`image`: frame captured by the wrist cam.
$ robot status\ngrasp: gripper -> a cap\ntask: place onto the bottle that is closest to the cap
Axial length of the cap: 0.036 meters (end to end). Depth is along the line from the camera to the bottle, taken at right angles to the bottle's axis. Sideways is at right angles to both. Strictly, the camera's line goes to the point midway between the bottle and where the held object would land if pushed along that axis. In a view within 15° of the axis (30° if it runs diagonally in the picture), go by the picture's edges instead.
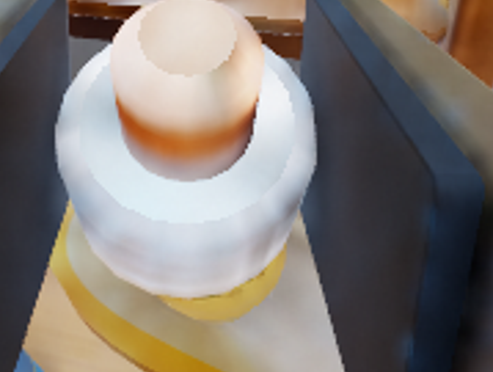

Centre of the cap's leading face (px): (187, 185)
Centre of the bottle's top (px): (201, 218)
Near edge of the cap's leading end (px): (235, 288)
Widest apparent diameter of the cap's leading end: 223 px
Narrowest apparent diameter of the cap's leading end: 206 px
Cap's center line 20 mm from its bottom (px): (187, 116)
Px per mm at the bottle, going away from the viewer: 6.0
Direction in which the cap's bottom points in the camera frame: [-0.03, 0.51, 0.86]
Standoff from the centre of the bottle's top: 15 mm
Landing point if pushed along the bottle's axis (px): (204, 220)
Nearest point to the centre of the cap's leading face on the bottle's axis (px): (184, 184)
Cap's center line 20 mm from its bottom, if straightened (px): (156, 120)
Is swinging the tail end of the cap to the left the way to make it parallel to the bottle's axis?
Yes
